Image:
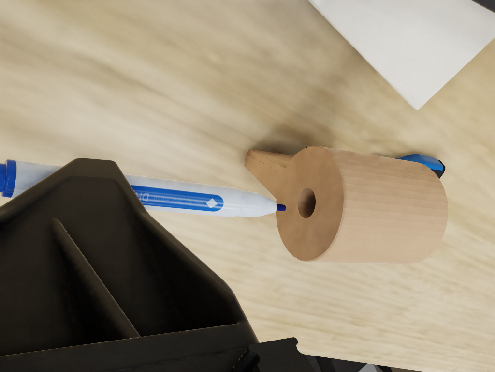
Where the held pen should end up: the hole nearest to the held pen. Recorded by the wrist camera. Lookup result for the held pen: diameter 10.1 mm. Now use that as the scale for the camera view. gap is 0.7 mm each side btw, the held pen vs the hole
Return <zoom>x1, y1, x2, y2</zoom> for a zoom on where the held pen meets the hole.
<zoom>180, 110, 370, 300</zoom>
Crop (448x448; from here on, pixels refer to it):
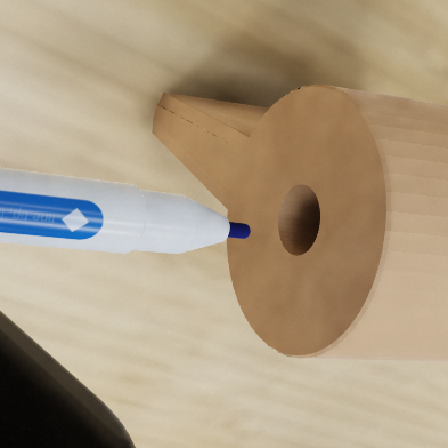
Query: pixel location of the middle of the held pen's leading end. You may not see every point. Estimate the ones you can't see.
(248, 231)
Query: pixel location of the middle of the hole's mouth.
(298, 219)
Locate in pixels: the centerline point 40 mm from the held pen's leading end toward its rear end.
(16, 206)
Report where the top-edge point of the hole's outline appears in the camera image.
(301, 184)
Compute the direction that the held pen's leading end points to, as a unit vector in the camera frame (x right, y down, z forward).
[0.83, 0.11, 0.54]
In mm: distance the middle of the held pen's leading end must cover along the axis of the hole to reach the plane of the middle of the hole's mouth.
12 mm
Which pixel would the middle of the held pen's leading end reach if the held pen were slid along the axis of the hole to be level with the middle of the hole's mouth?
(309, 237)
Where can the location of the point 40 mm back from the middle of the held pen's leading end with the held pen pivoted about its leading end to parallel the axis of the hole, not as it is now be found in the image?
(7, 210)
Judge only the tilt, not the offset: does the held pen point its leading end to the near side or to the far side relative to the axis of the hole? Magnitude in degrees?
far side, 4°
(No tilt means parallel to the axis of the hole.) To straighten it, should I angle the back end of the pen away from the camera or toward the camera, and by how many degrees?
Away from the camera, 4 degrees
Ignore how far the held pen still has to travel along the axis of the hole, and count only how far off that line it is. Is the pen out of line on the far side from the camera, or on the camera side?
On the camera side, 3 mm.
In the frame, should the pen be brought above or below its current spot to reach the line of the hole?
Above
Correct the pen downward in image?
No
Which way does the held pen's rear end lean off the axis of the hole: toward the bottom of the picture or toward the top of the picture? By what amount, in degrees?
up, 1°
